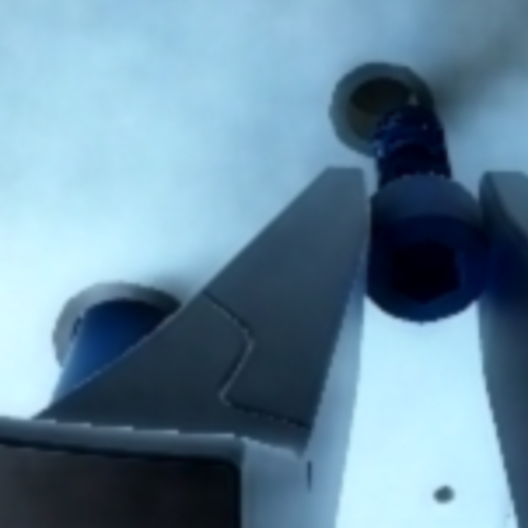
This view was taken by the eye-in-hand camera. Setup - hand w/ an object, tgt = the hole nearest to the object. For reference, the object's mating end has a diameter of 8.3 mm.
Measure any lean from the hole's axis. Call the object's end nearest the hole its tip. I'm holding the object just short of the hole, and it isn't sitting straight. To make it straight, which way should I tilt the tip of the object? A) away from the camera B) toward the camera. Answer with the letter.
A
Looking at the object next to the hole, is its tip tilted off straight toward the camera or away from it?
Its tip is tilted off toward the camera.
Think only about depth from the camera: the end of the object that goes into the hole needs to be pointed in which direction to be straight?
Away from the camera
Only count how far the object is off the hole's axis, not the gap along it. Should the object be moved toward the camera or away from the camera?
toward the camera
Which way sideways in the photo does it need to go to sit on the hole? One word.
left
